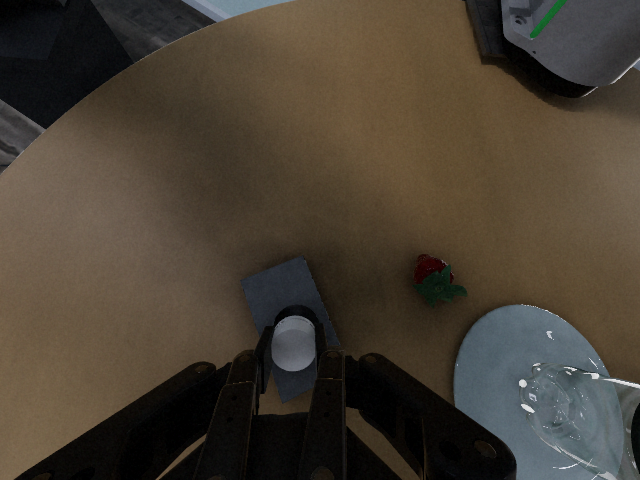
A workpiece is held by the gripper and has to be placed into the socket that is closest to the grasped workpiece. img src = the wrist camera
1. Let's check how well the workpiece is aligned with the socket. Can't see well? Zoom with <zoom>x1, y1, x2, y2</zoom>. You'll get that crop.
<zoom>250, 270, 380, 400</zoom>
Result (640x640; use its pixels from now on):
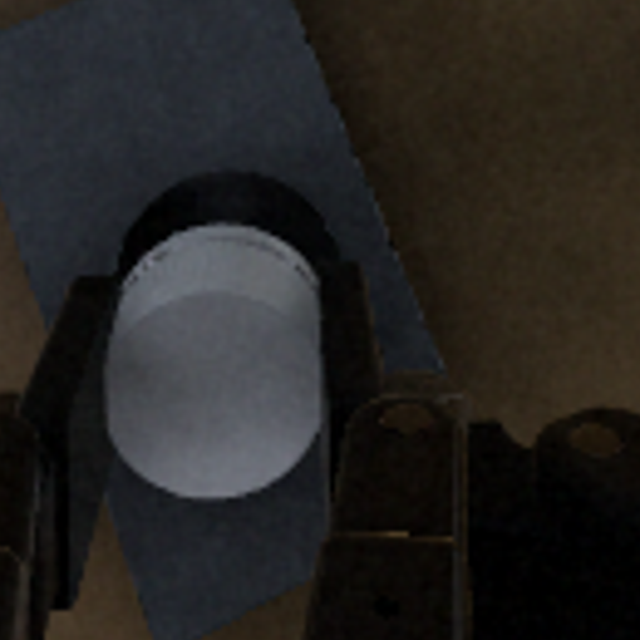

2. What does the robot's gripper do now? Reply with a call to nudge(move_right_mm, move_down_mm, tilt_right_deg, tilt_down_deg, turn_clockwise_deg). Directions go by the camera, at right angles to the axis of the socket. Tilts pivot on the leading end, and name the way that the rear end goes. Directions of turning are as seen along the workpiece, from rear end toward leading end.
nudge(0.8, -3.4, 3, -21, 0)
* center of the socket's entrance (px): (227, 294)
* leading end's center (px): (221, 325)
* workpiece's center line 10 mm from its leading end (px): (217, 365)
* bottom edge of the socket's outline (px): (224, 427)
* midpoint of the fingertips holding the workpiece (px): (220, 335)
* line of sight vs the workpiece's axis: 30°
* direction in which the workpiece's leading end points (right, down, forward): [-0.05, -0.11, 0.99]

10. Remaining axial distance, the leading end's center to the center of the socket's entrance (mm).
Can't tell exactly when looking along the axis: about 0 to 13 mm. A side view would help.
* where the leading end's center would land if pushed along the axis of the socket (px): (222, 319)
